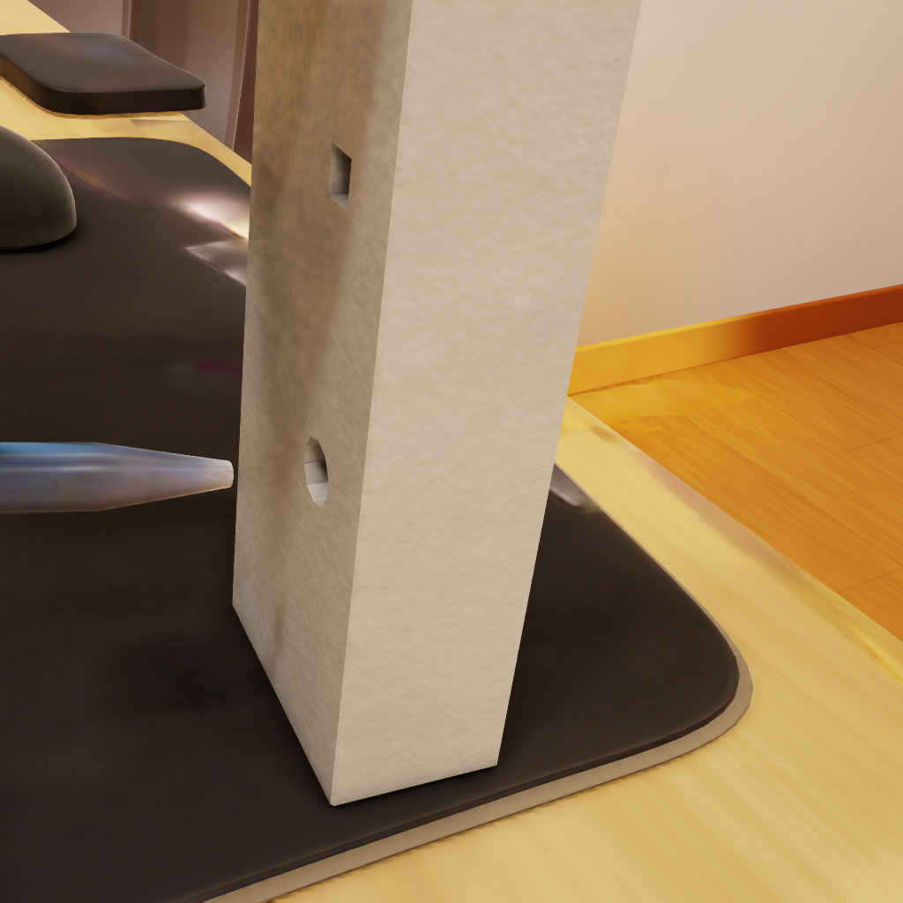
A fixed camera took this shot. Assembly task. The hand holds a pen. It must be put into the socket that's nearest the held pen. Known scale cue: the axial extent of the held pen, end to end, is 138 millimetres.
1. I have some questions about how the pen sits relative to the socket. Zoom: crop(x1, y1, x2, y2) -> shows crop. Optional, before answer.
crop(0, 240, 420, 660)
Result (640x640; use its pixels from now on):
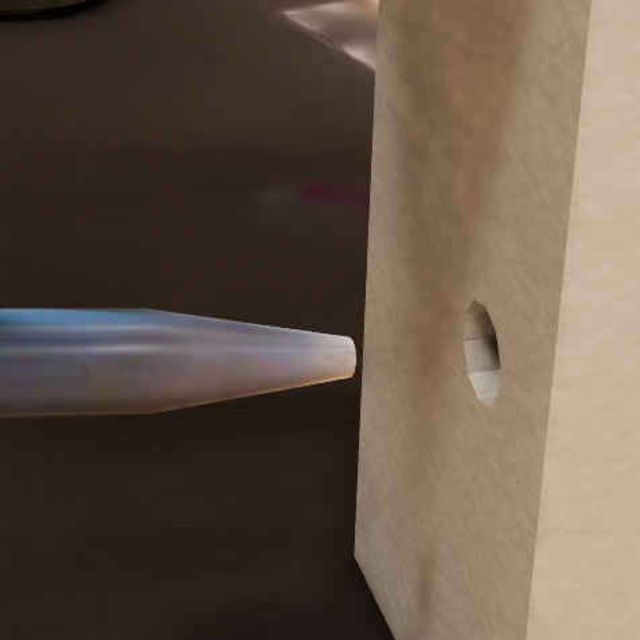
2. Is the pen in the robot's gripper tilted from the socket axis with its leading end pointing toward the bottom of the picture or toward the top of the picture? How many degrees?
down, 5°
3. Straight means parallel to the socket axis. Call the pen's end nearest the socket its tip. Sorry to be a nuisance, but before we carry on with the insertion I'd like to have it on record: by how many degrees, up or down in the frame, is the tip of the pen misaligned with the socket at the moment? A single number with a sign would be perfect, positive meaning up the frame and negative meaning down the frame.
-5°
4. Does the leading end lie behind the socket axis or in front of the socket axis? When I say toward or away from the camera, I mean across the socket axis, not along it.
behind
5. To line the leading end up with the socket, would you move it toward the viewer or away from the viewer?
toward
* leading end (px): (350, 357)
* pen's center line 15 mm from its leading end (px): (198, 361)
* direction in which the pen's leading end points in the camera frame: [0.89, -0.02, 0.45]
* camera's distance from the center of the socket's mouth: 19.1 cm
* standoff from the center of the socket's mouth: 13 mm
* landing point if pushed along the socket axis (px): (471, 342)
